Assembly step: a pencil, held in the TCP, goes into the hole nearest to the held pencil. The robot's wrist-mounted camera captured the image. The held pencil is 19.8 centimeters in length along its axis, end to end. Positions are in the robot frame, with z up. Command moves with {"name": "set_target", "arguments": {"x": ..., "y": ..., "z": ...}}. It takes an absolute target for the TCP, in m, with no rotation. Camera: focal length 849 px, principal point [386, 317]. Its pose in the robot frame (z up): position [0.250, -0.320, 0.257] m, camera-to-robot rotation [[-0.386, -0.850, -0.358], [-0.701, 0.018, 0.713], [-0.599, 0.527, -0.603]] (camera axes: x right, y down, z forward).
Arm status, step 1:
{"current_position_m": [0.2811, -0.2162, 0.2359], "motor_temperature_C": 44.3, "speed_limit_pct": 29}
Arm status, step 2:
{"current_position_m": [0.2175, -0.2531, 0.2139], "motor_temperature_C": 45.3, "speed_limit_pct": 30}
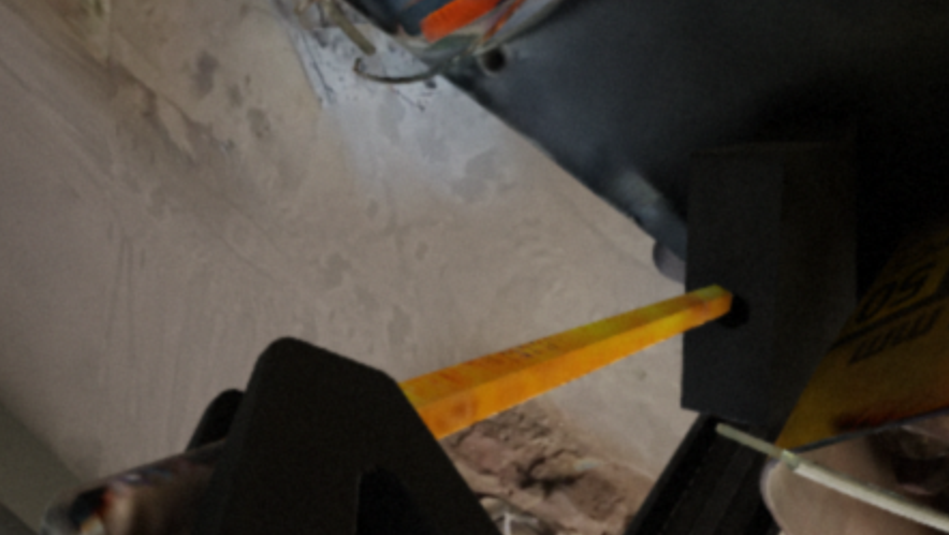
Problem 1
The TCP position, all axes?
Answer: [0.2175, -0.2531, 0.2139]
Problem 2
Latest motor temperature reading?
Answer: 45.3 C
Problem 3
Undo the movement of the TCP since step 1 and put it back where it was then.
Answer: {"name": "set_target", "arguments": {"x": 0.2811, "y": -0.2162, "z": 0.2359}}
